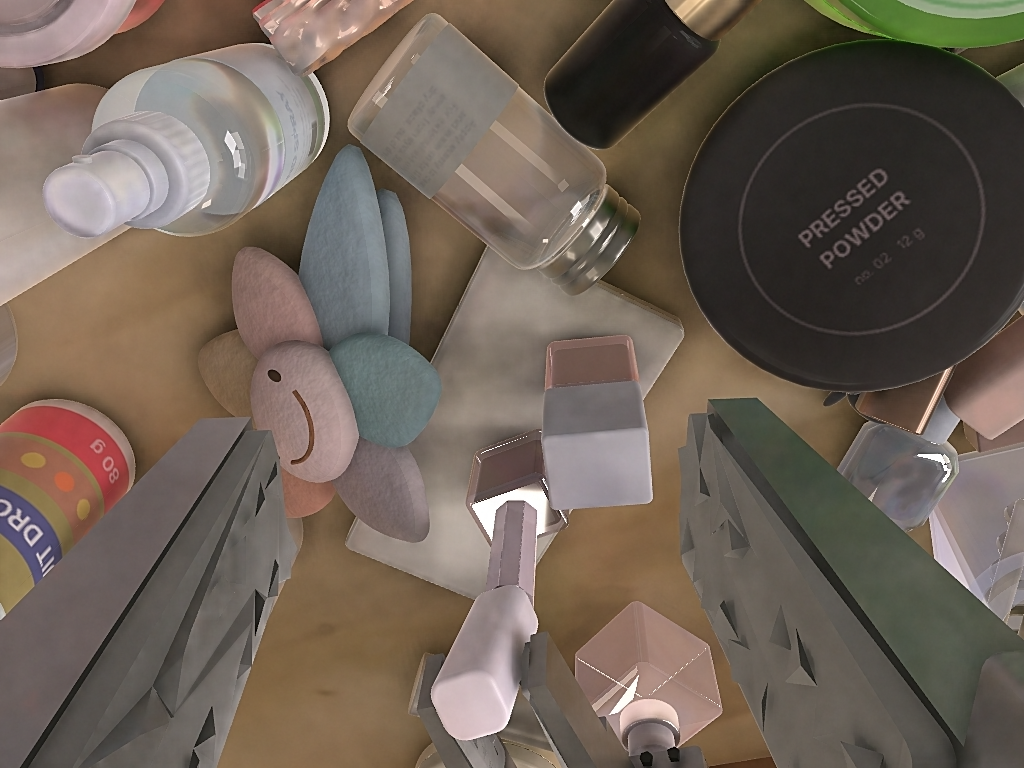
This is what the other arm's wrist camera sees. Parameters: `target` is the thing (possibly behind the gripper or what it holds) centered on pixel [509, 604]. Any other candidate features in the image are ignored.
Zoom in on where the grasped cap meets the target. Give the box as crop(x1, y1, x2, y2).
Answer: crop(350, 478, 640, 768)
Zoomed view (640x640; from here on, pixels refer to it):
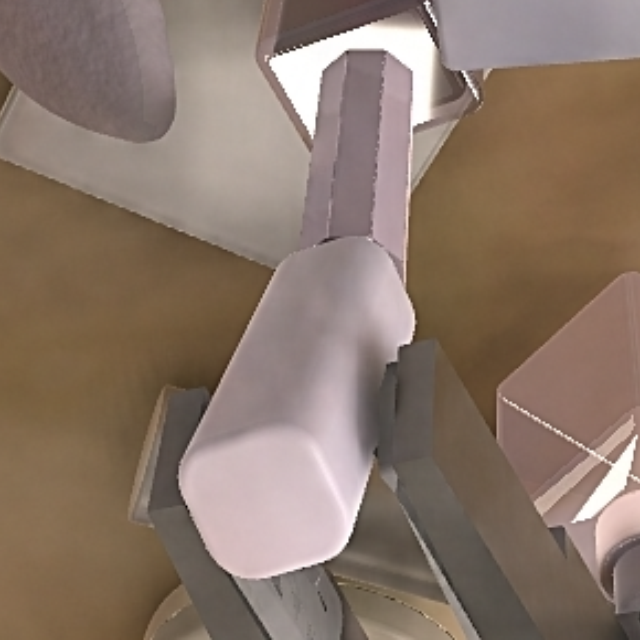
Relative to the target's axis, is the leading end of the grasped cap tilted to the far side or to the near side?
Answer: Far side
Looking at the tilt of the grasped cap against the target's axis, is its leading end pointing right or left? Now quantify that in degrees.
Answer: 8° right
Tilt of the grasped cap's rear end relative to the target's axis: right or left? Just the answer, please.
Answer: Left
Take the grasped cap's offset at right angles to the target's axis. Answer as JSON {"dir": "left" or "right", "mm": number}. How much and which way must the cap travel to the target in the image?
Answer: {"dir": "right", "mm": 0.6}
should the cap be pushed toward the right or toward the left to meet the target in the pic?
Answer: toward the right
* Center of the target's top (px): [351, 278]
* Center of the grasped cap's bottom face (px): [344, 301]
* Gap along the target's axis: 4.1 mm
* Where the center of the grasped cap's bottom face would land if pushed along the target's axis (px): [346, 277]
